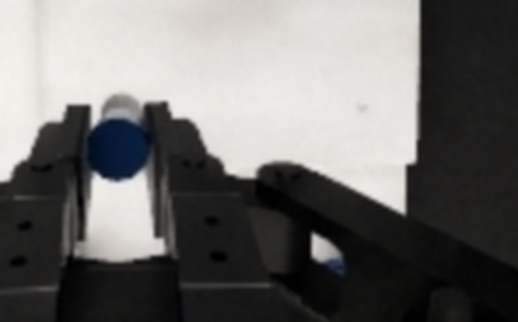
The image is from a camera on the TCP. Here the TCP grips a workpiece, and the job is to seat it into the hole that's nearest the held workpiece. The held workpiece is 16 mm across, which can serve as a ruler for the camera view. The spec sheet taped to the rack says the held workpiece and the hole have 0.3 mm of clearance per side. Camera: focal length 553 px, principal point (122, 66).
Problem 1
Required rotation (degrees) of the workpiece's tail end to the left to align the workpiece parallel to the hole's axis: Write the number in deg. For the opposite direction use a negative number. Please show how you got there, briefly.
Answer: Leading end at (119, 131)
30 mm back along its center line: (118, 141)
If it were straight, that would be at (117, 153)
The difference has a component of 0.6 px to the right
At about 3.5 px/mm, that's 0.6 / 3.5 = 0.2 mm
Its tail end leans asin(0.2 / 30) = 0° that way
=> 0
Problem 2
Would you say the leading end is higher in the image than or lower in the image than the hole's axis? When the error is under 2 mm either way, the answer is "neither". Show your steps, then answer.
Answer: Leading end at (119, 131), hole at (122, 113)
Gap along the axis ≈ 35.3 mm
Pushed straight in, it lands at (121, 113)
Its miss has a component of 0.1 px toward the bottom of the picture
Scale that way ≈ 2.45 px/mm
Offset = 0.1 / 2.45 = 0.0 mm
=> neither
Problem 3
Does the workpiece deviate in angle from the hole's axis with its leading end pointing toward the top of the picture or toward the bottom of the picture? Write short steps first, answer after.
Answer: Leading end at (119, 131)
30 mm back along its center line: (118, 141)
If it were straight, that would be at (117, 153)
The difference has a component of 11.9 px toward the top of the picture
At about 3.44 px/mm, that's 11.9 / 3.44 = 3.5 mm
Its tail end leans asin(3.5 / 30) = 7° that way, so its leading end points toward the bottom of the picture
=> down
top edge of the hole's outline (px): (122, 92)
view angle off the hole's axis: 10°
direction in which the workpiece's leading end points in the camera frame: [0.01, 0.02, 1.00]
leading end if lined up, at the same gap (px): (120, 131)
